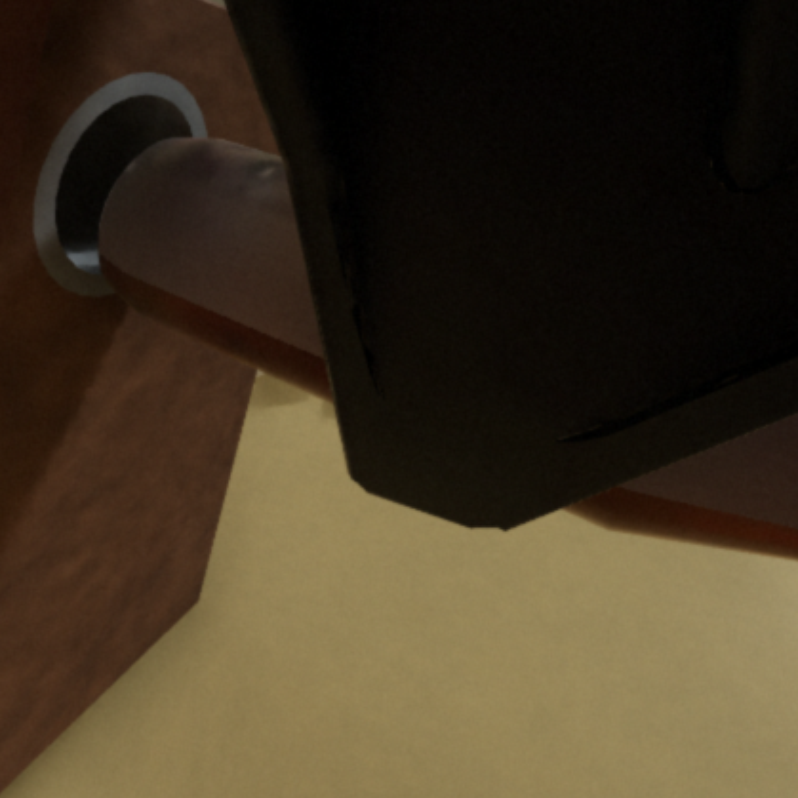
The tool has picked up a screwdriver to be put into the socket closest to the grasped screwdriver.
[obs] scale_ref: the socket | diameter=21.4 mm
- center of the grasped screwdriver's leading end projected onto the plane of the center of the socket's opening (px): (128, 205)
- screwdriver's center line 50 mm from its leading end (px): (622, 390)
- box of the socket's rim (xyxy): [55, 94, 195, 275]
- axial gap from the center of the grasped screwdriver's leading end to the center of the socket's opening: 3.0 mm
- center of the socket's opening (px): (133, 185)
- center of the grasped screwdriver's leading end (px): (147, 213)
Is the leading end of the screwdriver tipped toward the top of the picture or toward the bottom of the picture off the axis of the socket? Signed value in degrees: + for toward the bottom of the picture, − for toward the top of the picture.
+1
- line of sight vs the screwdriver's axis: 54°
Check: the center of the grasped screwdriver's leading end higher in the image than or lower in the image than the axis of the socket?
lower
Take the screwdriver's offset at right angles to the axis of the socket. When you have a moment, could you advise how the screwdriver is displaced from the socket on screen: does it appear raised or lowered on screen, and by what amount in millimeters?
Lowered, 2.3 mm
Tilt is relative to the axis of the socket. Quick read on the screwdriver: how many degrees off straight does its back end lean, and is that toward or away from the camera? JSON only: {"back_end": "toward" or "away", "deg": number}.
{"back_end": "away", "deg": 3}
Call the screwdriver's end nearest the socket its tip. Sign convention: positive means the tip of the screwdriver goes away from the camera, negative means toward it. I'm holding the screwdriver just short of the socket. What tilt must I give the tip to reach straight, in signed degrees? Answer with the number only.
3
